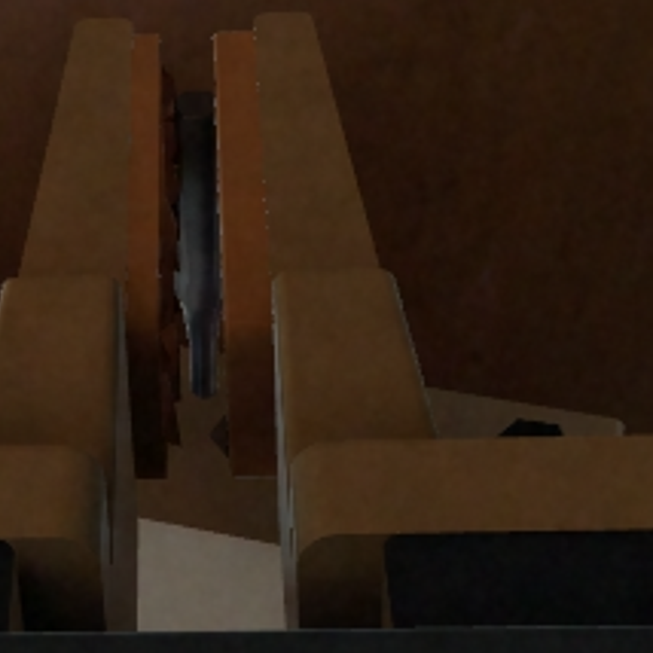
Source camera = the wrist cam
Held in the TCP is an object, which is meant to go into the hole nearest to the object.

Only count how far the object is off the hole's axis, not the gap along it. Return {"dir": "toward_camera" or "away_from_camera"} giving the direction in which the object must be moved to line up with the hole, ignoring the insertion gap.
{"dir": "toward_camera"}

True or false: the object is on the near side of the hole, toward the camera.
False

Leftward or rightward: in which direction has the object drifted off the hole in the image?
Leftward

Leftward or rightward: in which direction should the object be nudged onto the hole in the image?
Rightward
